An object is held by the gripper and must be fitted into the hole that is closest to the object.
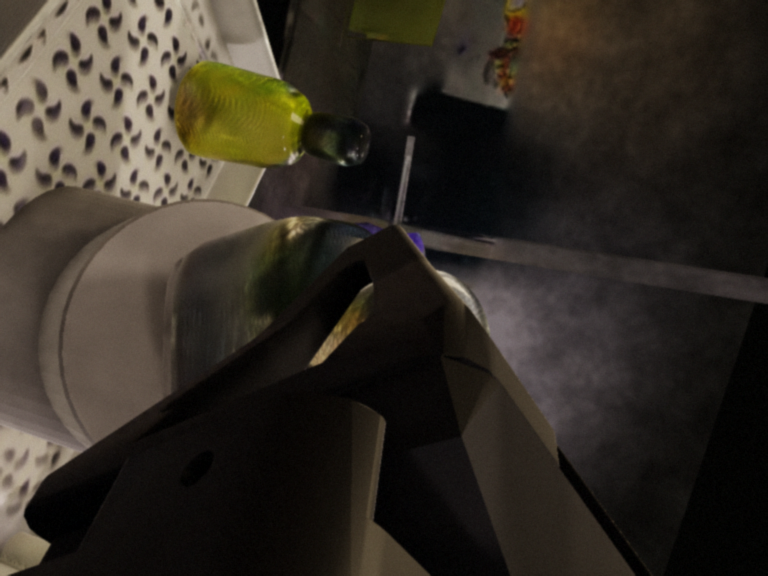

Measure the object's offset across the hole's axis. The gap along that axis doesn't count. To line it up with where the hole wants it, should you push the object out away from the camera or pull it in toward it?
Push out
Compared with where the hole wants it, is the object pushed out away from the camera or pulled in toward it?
Pulled in
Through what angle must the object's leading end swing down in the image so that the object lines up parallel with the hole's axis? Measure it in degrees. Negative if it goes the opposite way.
0
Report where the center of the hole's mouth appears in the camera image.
[219, 342]
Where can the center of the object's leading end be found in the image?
[224, 341]
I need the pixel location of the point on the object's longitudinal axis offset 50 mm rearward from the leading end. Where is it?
[307, 342]
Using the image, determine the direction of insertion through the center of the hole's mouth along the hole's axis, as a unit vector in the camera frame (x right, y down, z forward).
[-0.63, 0.05, 0.78]
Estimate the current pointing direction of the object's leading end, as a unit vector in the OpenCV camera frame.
[-0.63, 0.06, 0.77]
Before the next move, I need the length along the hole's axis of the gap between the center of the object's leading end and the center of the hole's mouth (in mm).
18.2 mm
